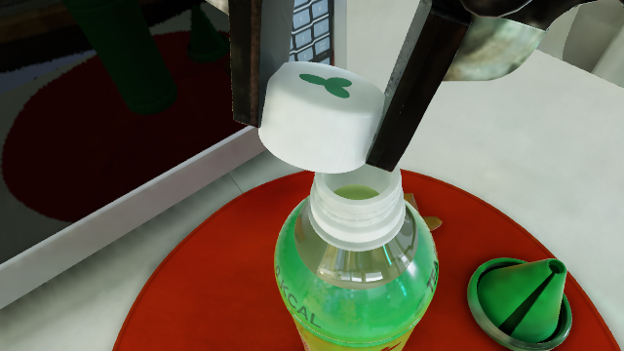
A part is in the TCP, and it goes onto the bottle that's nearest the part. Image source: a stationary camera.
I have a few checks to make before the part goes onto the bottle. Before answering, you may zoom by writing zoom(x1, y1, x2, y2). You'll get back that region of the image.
zoom(180, 0, 480, 300)
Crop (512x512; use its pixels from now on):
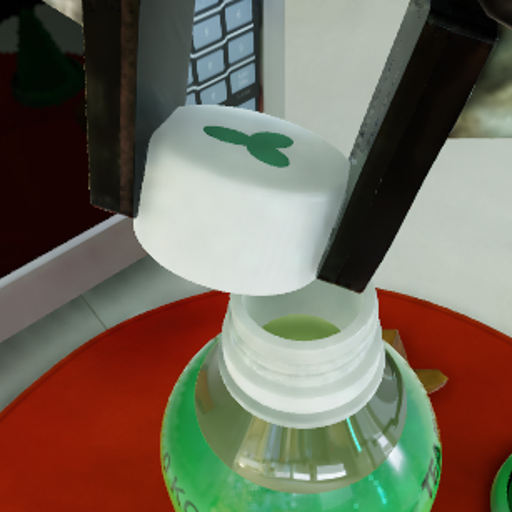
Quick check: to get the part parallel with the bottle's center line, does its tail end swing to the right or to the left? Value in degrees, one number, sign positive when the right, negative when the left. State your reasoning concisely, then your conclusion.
Leading end at [229, 239]
10 mm back along its center line: [244, 182]
If it were straight, that would be at [224, 190]
The difference has a component of 19.4 px to the right
At about 6.85 px/mm, that's 19.4 / 6.85 = 2.8 mm
Its tail end leans asin(2.8 / 10) = 16° that way, so its leading end points to the left
Answer: -16
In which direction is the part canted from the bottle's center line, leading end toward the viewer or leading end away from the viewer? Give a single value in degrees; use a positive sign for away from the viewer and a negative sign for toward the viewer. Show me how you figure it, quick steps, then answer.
If it were straight, the part would be seen about 45° from end-on
It's seen about 60° from end-on
Its tail end leans 60 - 45 = 15° away from the viewer, so its leading end points toward the viewer
Answer: -15
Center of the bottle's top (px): [302, 290]
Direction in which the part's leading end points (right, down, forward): [-0.21, 0.79, 0.58]
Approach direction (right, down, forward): [0.08, 0.63, 0.77]
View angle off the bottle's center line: 40°
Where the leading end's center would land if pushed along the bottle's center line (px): [235, 293]
